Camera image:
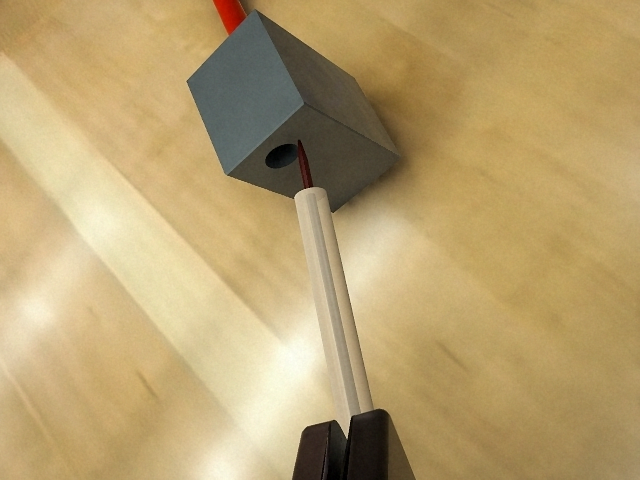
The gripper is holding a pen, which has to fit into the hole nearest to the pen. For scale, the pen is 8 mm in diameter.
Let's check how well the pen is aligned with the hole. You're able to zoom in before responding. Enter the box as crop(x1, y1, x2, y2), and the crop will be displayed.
crop(180, 30, 380, 230)
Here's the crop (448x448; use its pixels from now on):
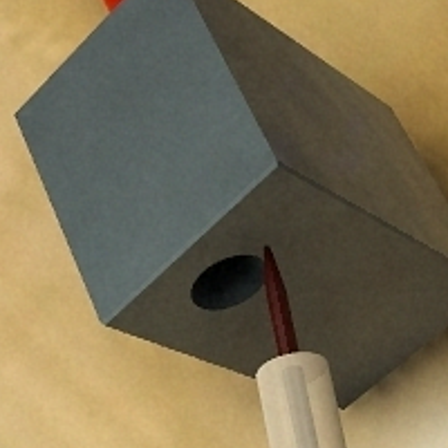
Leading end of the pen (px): (266, 247)
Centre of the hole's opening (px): (229, 283)
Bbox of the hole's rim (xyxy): [190, 254, 268, 310]
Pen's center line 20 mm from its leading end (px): (298, 403)
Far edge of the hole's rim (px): (240, 303)
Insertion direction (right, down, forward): [-0.38, -0.81, 0.45]
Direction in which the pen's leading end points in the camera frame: [-0.19, -0.90, 0.39]
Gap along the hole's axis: 1.3 mm
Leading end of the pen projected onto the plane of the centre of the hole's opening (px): (262, 238)
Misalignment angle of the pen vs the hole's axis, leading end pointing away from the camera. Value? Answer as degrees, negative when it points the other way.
-3
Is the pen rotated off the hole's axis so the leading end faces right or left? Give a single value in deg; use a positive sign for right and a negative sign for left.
+13
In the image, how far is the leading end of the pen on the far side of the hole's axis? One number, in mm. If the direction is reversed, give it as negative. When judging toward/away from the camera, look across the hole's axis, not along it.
-5.0
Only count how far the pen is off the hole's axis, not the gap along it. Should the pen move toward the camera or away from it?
away
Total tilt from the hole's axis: 13°
